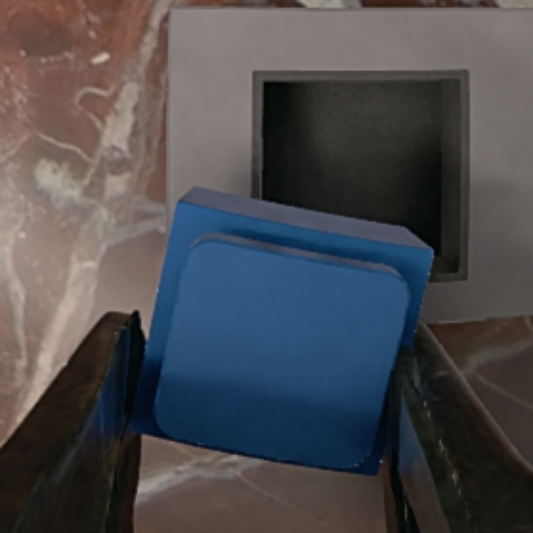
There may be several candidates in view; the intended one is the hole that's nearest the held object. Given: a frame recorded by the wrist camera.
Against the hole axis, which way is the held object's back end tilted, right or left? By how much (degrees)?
right, 0.4°
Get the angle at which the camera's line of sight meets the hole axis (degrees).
9.5°
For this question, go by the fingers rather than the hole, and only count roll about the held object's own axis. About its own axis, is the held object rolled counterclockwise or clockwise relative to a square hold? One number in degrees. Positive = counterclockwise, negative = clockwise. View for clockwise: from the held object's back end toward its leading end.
-11.6
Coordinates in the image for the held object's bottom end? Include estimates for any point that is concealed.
[277, 310]
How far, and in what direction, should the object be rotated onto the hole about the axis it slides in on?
11.5 degrees counterclockwise
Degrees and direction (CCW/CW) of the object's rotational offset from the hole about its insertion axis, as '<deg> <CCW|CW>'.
11.5 CW
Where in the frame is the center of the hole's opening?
[362, 180]
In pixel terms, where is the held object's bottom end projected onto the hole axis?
[372, 189]
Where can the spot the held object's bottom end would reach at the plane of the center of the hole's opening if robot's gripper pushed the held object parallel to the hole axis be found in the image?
[277, 288]
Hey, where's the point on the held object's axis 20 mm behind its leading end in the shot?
[279, 351]
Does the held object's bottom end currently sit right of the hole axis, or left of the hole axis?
left
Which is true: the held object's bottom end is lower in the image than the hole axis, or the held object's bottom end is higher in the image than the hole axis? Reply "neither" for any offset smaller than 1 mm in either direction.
lower
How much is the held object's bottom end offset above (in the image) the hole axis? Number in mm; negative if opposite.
-18
